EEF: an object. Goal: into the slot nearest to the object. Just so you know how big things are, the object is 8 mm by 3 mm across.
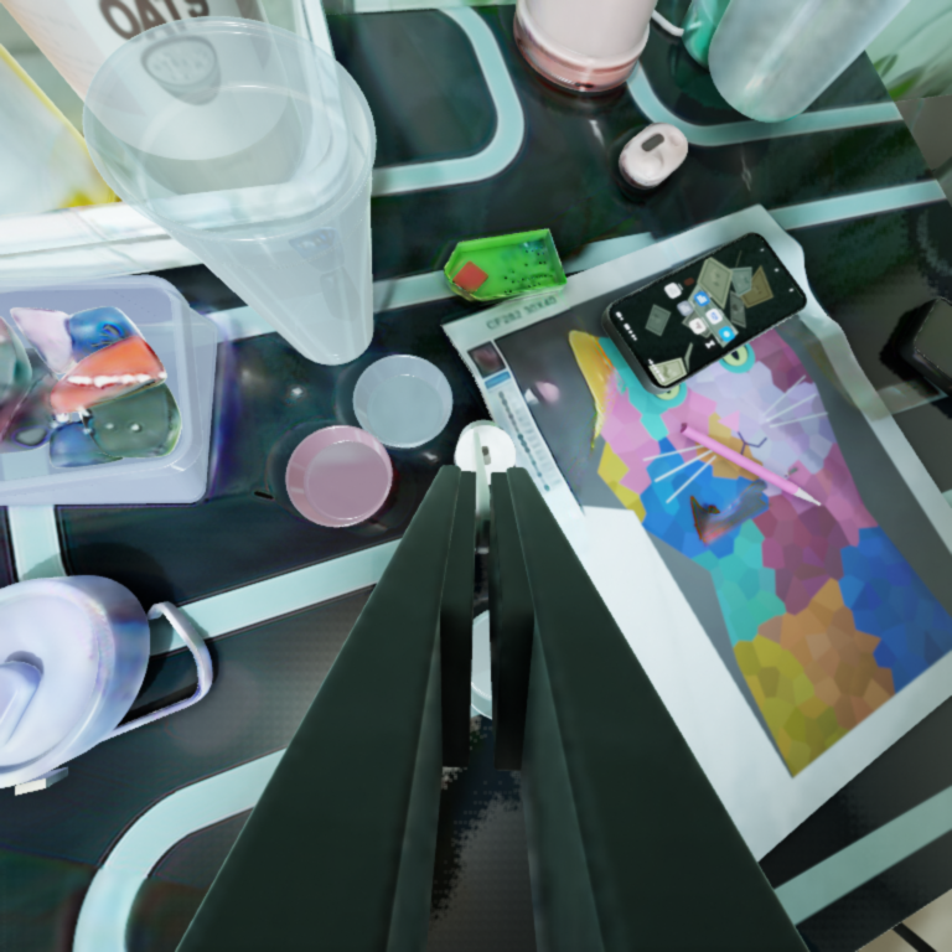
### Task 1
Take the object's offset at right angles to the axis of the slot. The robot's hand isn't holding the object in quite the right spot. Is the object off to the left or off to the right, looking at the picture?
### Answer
It's off to the left.
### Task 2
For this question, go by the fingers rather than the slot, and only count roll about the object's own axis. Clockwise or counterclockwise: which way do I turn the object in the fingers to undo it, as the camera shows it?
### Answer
counterclockwise
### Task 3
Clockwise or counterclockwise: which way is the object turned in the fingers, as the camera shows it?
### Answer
clockwise
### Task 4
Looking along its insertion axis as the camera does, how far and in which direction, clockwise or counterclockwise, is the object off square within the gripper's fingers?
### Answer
It's 7° clockwise off square in the fingers.
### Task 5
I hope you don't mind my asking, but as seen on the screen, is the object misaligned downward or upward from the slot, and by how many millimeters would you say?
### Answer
Upward, 7.4 mm
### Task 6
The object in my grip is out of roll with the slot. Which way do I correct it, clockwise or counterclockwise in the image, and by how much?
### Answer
Counterclockwise, by 17°.
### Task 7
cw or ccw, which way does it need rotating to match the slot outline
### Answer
ccw
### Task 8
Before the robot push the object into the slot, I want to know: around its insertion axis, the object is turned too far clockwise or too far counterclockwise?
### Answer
Too far clockwise
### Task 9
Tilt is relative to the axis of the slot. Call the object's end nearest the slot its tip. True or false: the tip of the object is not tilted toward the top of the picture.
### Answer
False
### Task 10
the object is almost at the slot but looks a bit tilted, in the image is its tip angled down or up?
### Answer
its tip is angled up.
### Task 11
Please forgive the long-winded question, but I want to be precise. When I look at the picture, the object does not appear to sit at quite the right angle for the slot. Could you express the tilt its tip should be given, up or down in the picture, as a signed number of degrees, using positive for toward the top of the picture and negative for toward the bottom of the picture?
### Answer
-3°
